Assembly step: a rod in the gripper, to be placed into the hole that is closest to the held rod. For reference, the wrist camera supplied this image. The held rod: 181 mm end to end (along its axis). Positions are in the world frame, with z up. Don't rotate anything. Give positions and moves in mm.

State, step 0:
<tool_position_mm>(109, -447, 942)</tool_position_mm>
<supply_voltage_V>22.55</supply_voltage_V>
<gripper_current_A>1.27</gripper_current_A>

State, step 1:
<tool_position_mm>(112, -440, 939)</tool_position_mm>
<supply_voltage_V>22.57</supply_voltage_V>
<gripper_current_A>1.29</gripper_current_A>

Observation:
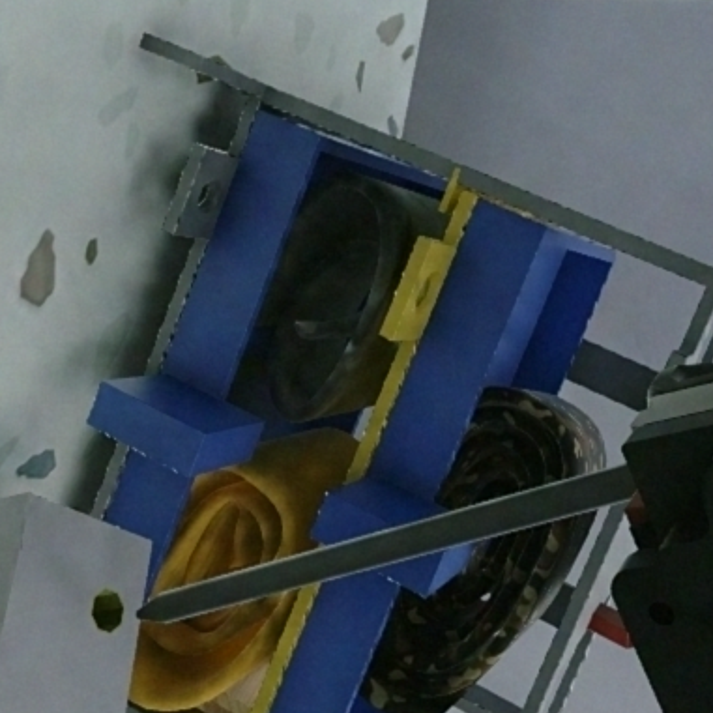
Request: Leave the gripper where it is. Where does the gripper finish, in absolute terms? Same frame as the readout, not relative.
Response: (112, -440, 939)
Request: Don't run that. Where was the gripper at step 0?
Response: (109, -447, 942)
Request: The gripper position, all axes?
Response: (112, -440, 939)
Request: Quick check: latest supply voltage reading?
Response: 22.57 V
